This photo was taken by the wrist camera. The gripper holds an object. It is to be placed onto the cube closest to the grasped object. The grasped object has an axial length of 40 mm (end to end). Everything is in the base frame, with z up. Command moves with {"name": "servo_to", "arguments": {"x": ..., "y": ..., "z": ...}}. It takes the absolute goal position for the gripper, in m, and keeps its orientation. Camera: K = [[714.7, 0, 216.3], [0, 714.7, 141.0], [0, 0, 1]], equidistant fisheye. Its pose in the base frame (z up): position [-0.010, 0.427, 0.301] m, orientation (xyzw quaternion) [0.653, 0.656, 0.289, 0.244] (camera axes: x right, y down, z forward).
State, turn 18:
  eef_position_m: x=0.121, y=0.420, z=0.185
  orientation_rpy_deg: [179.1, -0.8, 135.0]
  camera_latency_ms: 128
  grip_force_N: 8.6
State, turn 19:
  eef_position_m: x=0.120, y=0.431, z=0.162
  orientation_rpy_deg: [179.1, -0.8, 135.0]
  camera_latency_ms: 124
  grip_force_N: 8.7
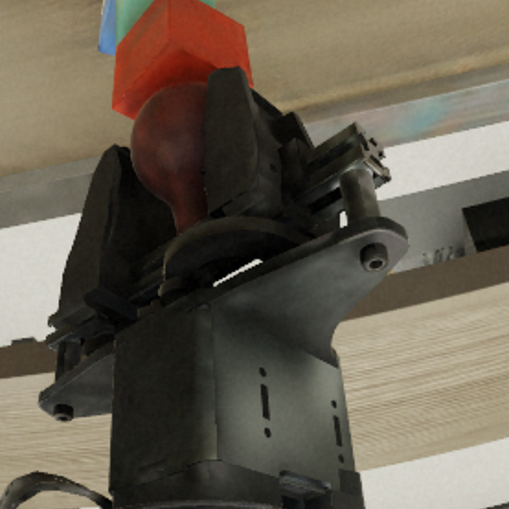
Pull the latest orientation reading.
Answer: [179.1, -0.8, 135.0]
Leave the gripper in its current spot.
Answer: {"name": "servo_to", "arguments": {"x": 0.120, "y": 0.431, "z": 0.162}}
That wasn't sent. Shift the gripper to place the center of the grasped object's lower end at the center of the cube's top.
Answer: {"name": "servo_to", "arguments": {"x": 0.117, "y": 0.428, "z": 0.157}}
